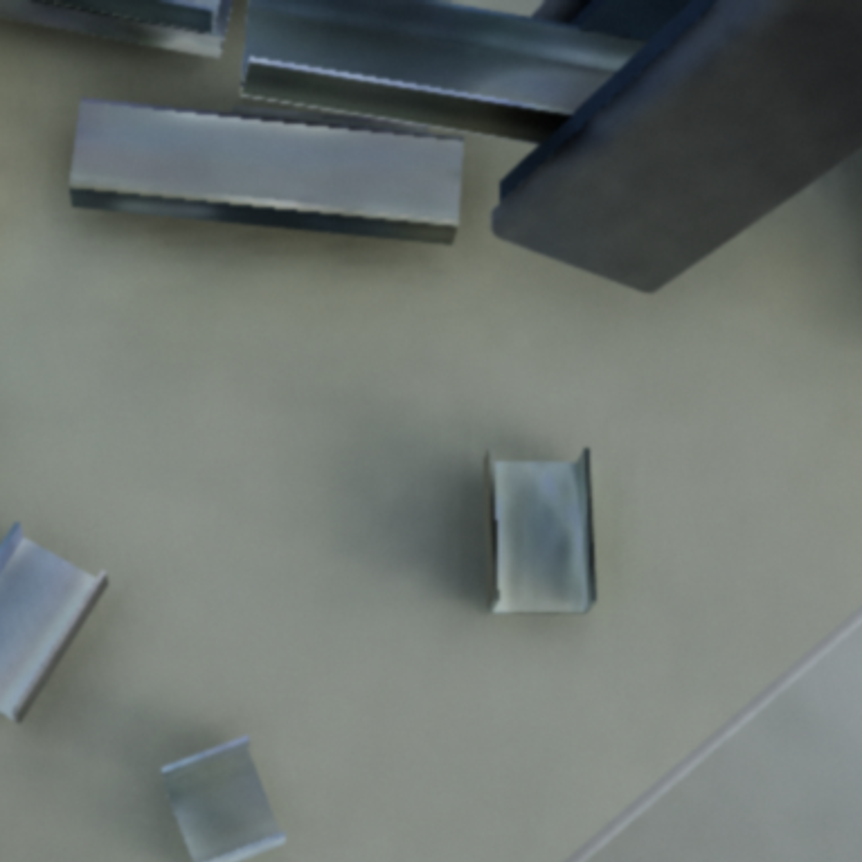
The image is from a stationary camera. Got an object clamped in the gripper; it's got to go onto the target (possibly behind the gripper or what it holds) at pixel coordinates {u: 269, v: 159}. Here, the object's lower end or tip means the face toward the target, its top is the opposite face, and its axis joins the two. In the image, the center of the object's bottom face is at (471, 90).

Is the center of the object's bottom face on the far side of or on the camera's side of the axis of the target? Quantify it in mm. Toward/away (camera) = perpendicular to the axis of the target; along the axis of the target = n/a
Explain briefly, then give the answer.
Lower end at (471, 90), target at (269, 159)
Gap along the axis ≈ 34.4 mm
Pushed straight on, it lands at (436, 226)
Its miss has a component of 38.8 px towards the camera
Scale that way ≈ 7.17 px/mm
Offset = 38.8 / 7.17 = 5.4 mm
Final answer: 5.4 mm to the camera's side
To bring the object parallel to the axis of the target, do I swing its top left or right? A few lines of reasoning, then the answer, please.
Lower end at (471, 90)
10 mm back along its center line: (495, 31)
If it were straight, that would be at (483, 43)
The difference has a component of 10.2 px right
At about 9.5 px/mm, that's 10.2 / 9.5 = 1.1 mm
Its top leans asin(1.1 / 10) = 6° that way, so its lower end points left
Final answer: Left
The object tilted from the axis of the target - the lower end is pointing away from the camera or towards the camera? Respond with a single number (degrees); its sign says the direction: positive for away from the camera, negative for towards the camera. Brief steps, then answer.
Lower end at (471, 90)
10 mm back along its center line: (495, 31)
If it were straight, that would be at (483, 43)
The difference has a component of 15.0 px away from the camera
At about 8.27 px/mm, that's 15.0 / 8.27 = 1.8 mm
Its top leans asin(1.8 / 10) = 10° that way, so its lower end points towards the camera
Final answer: -10
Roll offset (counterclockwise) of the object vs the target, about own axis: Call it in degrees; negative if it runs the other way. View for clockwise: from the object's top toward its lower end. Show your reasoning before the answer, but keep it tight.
Across its lower end, its midline runs from (243, 52) to (690, 127)
Matched to the target, that would run from (243, 50) to (690, 129)
So it's rolled about 1° counterclockwise
Final answer: 1
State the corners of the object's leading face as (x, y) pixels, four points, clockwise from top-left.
(247, 7), (687, 83), (693, 172), (239, 98)
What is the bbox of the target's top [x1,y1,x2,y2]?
[67, 94, 465, 224]
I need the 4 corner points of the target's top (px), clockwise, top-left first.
(79, 94), (465, 133), (459, 224), (67, 185)
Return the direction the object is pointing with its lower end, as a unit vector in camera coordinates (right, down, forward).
[-0.22, 0.48, 0.85]
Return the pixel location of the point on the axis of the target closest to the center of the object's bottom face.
(280, 14)
